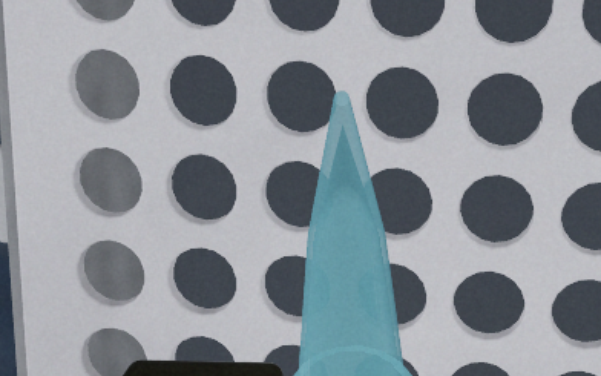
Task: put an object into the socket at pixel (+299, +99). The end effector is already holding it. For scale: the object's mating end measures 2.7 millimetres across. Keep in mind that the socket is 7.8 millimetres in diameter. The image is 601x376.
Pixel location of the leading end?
[341, 98]
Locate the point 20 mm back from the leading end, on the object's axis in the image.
[344, 180]
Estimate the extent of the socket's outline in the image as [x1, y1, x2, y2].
[262, 61, 336, 135]
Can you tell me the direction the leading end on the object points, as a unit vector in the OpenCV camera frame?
[-0.01, -0.51, 0.86]
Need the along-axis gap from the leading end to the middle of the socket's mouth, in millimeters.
2.8
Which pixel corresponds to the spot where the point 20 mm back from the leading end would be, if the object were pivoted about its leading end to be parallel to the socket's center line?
[305, 141]
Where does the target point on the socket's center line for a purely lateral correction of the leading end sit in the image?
[294, 104]
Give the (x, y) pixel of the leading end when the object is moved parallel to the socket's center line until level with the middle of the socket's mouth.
[345, 93]
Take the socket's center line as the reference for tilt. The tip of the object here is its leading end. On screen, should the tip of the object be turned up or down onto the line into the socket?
down
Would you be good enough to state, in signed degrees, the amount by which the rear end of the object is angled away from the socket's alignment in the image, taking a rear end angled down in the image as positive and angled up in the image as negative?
+10°
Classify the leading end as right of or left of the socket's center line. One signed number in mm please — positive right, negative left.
4.9
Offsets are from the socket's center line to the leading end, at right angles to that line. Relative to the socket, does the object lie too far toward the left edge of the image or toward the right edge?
It lies too far toward the right edge.
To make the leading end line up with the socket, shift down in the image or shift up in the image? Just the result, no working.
down
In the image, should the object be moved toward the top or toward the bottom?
Bottom
